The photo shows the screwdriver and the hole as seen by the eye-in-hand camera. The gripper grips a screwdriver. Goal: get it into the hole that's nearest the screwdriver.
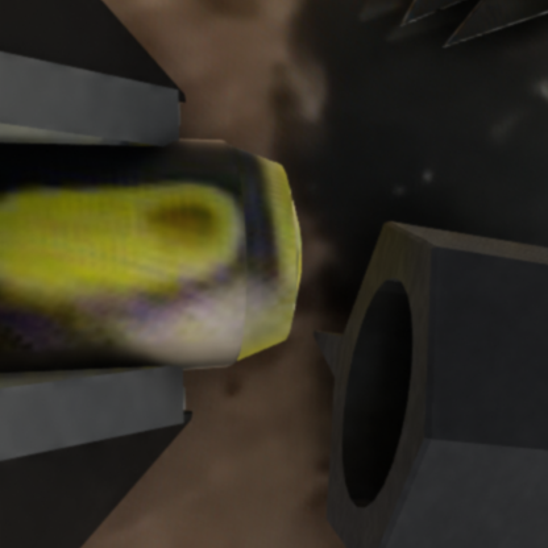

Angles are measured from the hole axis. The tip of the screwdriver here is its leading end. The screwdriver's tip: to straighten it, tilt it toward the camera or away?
Away, by 2°.
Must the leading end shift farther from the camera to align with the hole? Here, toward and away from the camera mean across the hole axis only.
no
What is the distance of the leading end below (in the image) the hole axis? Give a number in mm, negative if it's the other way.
-13.7
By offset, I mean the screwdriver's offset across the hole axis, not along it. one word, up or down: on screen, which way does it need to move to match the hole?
down
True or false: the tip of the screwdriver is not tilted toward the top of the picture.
False
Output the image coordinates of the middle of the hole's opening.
[375, 391]
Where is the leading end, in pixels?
[294, 252]
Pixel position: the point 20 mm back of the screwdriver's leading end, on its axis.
[87, 256]
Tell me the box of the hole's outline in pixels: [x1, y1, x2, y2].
[342, 277, 412, 507]
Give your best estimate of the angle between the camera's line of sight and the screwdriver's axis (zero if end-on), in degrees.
80°
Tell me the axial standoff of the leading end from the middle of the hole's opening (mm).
9.8 mm
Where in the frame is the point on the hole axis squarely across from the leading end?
[281, 381]
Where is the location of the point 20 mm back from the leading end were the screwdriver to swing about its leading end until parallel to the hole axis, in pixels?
[90, 221]
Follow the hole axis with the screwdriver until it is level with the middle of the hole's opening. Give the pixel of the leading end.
[386, 266]
